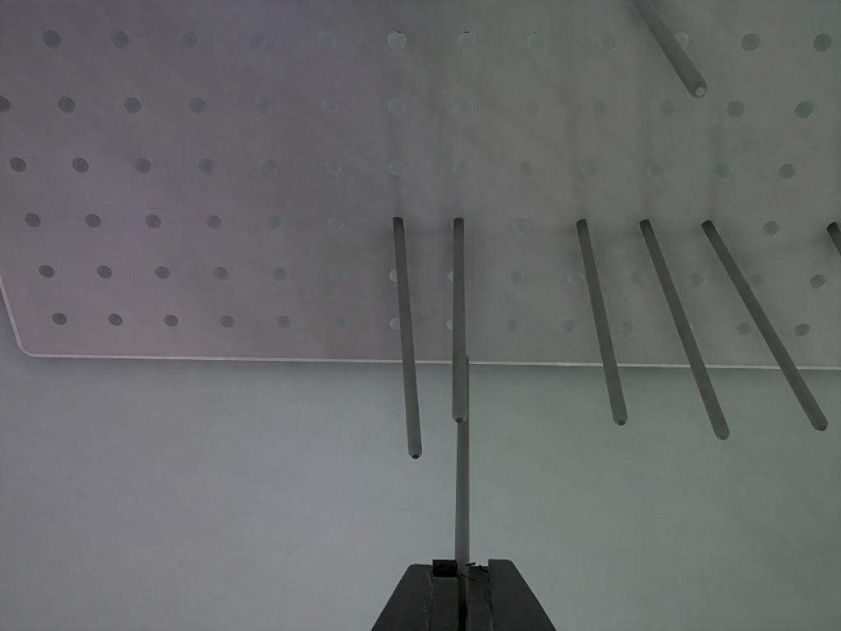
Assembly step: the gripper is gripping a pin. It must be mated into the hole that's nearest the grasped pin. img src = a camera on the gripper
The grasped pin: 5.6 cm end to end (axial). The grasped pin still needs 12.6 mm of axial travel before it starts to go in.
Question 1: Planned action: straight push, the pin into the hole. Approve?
No. Swing the pin's back end 6° away from the camera, pivoting on its leading end. Shift the pin 1.5 mm left and 2.3 mm away from the camera. Then slide it straight in.
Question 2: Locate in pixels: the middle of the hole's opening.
(454, 324)
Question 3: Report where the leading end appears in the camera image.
(463, 357)
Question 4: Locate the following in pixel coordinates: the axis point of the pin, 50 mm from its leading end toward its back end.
(461, 594)
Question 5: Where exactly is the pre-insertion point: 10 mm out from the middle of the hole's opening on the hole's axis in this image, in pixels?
(454, 359)
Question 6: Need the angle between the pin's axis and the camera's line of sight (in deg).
31°
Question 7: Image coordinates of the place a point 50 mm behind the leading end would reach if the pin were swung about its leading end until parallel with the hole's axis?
(467, 628)
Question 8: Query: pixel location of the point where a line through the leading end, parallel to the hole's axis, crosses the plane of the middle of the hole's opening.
(463, 313)
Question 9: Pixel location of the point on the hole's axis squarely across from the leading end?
(454, 369)
